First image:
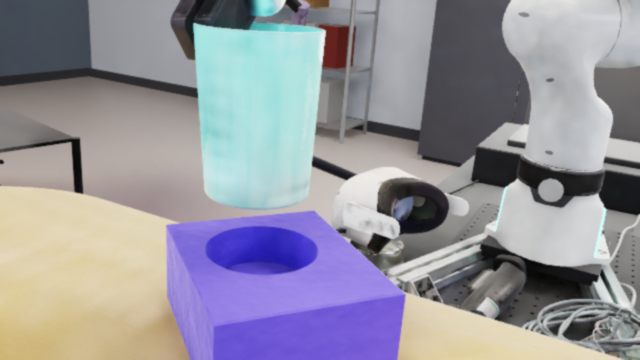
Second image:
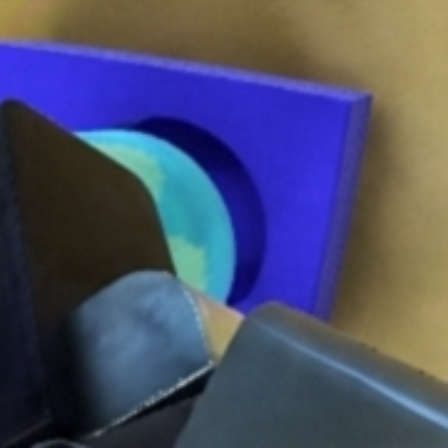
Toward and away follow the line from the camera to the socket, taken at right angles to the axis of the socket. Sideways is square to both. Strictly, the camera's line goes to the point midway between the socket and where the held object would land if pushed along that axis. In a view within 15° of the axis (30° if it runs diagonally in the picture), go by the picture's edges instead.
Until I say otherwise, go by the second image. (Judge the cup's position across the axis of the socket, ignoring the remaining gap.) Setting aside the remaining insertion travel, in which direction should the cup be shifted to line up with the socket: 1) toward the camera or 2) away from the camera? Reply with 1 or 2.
2
